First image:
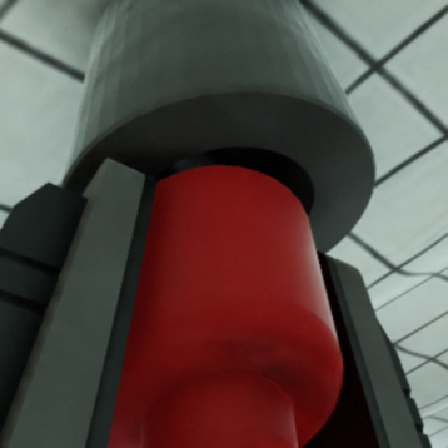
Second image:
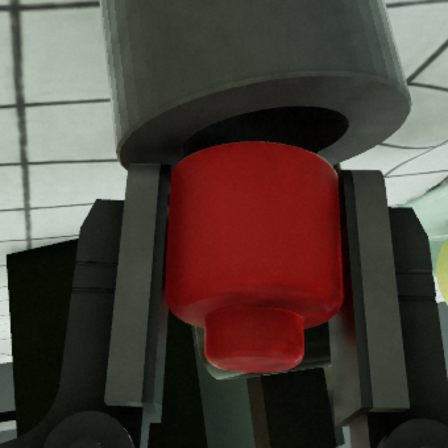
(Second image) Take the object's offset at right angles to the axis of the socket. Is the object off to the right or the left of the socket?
It's off to the left.
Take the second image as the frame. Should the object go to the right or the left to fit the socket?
It should go to the right.
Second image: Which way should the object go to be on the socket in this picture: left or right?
right
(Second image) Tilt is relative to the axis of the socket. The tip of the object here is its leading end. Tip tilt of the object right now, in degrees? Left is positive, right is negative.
-9°
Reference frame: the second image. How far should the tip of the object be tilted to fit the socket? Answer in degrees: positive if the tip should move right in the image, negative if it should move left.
-9°
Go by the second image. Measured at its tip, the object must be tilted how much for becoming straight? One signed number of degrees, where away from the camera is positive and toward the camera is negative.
-10°
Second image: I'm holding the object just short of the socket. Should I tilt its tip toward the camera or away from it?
Toward the camera.
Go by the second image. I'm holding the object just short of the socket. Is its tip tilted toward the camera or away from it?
Away from the camera.
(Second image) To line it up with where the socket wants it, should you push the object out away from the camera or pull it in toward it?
Push out
